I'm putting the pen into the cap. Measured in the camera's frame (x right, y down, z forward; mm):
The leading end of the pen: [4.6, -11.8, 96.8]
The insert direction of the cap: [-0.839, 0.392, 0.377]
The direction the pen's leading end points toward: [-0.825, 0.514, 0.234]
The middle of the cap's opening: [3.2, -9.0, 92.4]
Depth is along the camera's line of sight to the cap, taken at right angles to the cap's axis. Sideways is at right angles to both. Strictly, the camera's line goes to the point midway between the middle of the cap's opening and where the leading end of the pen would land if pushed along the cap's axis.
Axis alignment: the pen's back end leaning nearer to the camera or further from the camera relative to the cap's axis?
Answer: further
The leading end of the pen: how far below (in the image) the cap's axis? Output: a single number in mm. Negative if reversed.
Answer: -1.5
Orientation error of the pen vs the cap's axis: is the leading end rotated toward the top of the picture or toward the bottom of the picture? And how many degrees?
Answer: 6° down
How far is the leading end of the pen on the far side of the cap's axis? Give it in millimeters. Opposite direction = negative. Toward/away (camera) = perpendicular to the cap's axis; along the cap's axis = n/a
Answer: +5.1
